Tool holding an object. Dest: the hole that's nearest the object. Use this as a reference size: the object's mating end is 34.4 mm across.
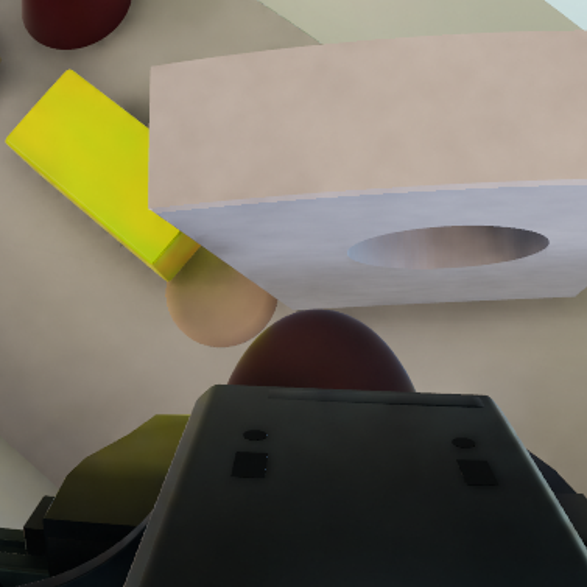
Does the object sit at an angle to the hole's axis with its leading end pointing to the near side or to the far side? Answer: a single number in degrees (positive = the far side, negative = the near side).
15

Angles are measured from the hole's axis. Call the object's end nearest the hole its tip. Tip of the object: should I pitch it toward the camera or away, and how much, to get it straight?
Toward, 15°

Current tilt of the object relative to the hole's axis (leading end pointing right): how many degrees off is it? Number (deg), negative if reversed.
-1

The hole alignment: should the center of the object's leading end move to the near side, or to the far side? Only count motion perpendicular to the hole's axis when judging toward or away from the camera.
far side

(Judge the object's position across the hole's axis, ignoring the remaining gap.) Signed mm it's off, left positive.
25.5 mm

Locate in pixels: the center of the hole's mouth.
[448, 249]

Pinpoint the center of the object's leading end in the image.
[315, 314]

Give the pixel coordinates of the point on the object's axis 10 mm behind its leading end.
[317, 367]

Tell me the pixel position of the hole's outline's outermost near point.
[456, 225]

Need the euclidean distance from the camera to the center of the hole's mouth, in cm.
15.4 cm

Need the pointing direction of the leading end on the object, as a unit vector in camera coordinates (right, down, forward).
[-0.02, -0.95, 0.32]

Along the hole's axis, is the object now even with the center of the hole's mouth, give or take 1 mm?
no

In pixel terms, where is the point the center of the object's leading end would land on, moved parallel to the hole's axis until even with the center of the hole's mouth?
[313, 242]

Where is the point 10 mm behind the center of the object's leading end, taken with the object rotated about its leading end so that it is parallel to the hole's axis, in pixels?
[317, 369]
